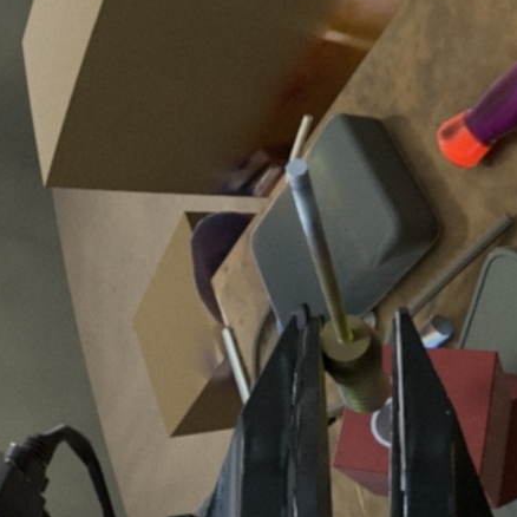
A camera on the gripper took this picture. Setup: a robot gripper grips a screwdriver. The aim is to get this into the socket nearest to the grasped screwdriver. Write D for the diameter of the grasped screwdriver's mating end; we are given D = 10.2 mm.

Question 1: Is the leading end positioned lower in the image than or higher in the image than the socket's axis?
lower
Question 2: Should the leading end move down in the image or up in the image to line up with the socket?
up
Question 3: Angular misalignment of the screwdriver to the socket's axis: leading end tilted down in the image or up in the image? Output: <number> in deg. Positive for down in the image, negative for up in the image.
-5
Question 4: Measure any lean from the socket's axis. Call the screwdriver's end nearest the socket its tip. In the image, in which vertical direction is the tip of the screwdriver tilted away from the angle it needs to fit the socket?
Up
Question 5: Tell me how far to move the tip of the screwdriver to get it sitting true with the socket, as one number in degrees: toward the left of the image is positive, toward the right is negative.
-10°
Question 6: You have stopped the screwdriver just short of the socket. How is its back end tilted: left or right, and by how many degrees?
Right, 10°
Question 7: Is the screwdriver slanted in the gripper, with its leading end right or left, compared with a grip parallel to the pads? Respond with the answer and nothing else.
right
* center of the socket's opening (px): (397, 421)
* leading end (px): (368, 396)
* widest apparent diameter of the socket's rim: 46 px
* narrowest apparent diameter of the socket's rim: 42 px
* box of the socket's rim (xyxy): [374, 400, 420, 444]
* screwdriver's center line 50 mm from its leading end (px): (337, 317)
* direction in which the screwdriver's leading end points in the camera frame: [0.11, 0.60, 0.79]
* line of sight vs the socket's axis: 21 degrees
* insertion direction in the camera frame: [0.28, 0.65, 0.71]
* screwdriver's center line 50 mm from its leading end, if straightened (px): (282, 294)
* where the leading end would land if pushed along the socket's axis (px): (401, 433)
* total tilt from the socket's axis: 11 degrees
